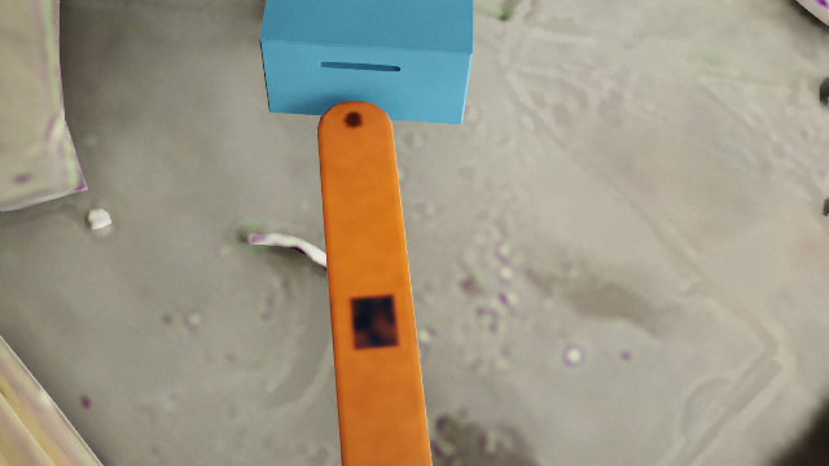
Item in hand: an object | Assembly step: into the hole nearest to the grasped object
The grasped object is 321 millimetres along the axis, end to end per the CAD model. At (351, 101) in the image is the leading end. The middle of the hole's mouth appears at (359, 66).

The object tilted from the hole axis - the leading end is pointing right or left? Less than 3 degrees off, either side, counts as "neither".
left
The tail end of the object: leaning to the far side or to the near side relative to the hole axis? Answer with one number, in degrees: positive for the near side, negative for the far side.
-3.4
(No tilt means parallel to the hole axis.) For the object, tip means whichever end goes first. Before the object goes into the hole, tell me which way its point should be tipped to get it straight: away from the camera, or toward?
Away
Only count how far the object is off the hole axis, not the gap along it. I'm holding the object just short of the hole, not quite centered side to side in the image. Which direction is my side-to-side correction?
Rightward.
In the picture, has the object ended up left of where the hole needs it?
Yes
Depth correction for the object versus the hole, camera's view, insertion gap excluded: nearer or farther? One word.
nearer
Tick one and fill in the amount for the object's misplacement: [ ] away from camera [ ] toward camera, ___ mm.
Away from camera, 9 mm
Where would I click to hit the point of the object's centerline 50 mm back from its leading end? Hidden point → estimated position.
(374, 336)
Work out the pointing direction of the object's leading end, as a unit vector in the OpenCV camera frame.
[-0.11, -0.88, 0.46]
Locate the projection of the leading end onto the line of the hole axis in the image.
(359, 72)
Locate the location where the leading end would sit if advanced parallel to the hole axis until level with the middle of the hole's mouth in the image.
(352, 96)
